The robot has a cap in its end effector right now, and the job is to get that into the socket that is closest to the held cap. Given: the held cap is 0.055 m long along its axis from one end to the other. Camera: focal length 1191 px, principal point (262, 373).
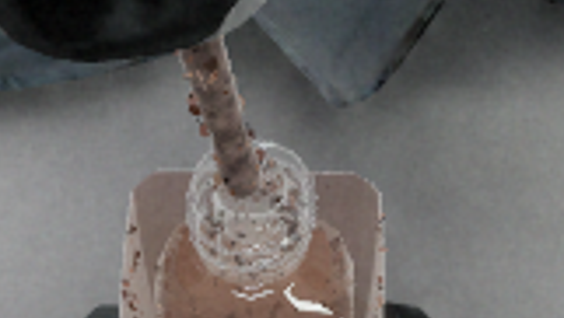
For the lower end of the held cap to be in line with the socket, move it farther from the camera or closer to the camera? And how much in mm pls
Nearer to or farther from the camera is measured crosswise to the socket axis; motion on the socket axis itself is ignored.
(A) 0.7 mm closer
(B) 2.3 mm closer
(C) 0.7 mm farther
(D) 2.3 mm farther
D
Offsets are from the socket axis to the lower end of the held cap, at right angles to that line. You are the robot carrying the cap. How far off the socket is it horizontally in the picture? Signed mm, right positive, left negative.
-0.7 mm
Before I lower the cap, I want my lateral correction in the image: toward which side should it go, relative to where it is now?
The right.
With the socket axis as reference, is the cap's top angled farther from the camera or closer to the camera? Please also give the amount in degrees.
0.4° farther
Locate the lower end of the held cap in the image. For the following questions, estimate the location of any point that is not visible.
(241, 185)
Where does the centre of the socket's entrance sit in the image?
(250, 183)
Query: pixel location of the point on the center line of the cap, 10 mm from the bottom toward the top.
(217, 111)
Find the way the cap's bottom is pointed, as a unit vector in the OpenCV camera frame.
[0.17, 0.45, 0.88]
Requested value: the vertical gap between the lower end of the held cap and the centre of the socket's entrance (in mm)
2.8
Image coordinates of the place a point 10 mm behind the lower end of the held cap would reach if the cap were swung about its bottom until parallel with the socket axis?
(239, 110)
